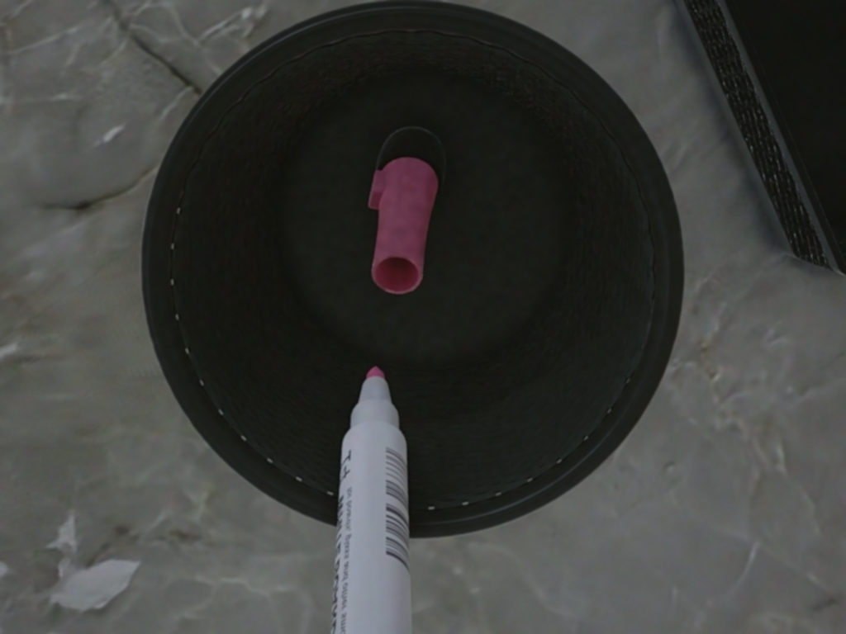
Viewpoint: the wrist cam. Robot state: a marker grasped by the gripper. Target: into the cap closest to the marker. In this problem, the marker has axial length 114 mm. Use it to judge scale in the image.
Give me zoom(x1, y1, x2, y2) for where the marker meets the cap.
zoom(190, 210, 550, 570)
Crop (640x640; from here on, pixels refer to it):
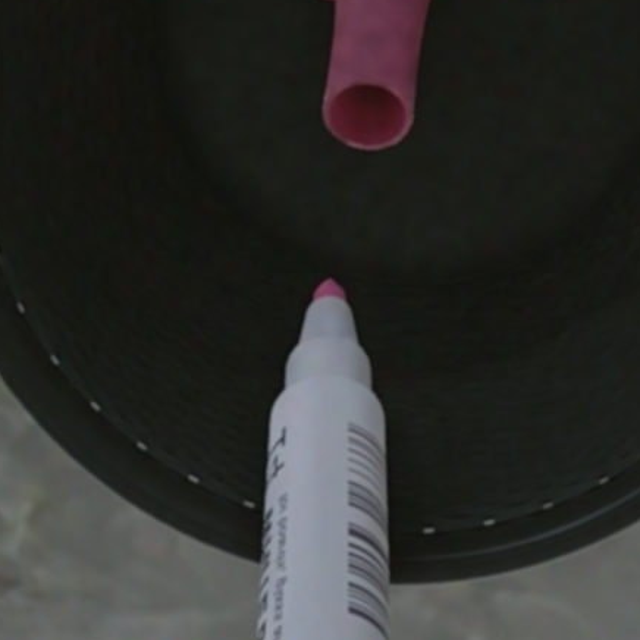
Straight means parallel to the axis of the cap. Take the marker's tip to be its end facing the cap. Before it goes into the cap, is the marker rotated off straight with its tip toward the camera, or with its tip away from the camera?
It's rotated with its tip away from the camera.
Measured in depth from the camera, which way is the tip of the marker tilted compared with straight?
Away from the camera
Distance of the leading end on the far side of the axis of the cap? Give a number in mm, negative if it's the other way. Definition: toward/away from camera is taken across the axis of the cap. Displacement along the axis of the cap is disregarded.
2
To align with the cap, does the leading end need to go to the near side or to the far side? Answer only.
Near side
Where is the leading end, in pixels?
(329, 282)
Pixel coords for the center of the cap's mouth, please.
(367, 115)
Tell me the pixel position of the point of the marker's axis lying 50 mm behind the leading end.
(324, 612)
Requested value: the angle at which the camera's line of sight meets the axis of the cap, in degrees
38 degrees
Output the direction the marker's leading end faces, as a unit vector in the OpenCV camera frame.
[-0.03, -0.50, 0.87]
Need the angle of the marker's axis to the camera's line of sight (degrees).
33 degrees
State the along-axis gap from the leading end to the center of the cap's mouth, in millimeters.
27 mm
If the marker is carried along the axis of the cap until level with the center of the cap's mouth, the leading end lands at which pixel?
(351, 124)
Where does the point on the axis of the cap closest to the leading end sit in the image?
(348, 272)
